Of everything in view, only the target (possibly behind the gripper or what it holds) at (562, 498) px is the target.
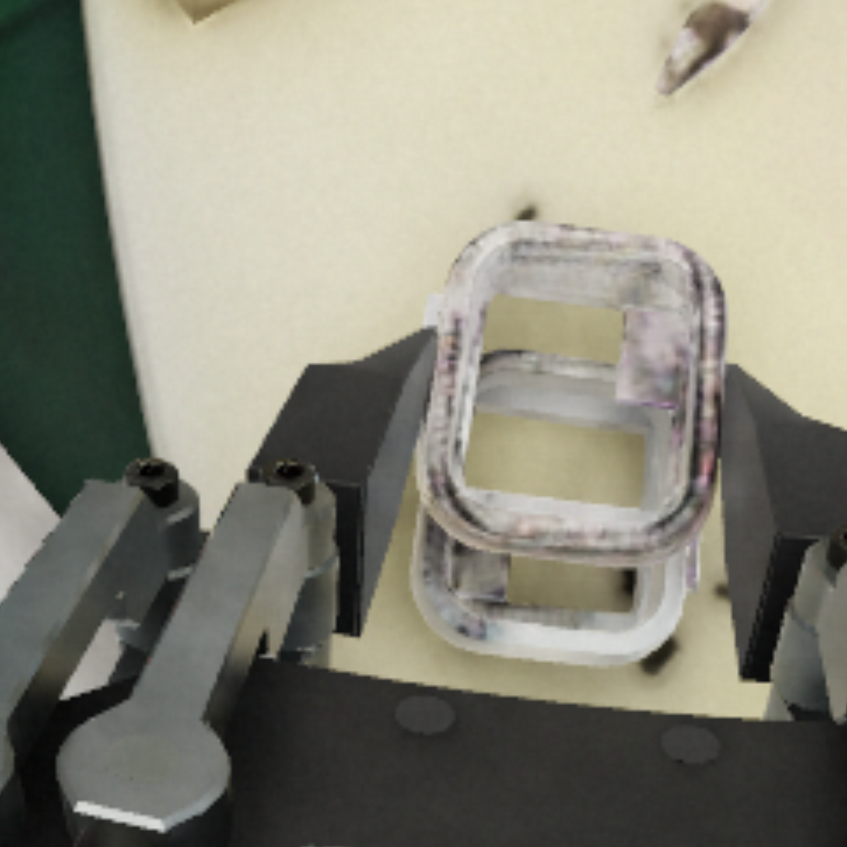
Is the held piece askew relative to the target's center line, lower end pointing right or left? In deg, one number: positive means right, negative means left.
7
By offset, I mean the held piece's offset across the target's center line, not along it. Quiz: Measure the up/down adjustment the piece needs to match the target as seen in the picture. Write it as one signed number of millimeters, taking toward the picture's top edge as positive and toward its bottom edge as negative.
-13.0 mm
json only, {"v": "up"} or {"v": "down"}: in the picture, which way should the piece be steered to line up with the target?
{"v": "down"}
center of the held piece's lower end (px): (574, 400)
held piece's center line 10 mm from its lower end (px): (578, 381)
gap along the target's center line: 10.0 mm
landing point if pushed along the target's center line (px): (562, 418)
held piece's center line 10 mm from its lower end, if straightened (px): (586, 381)
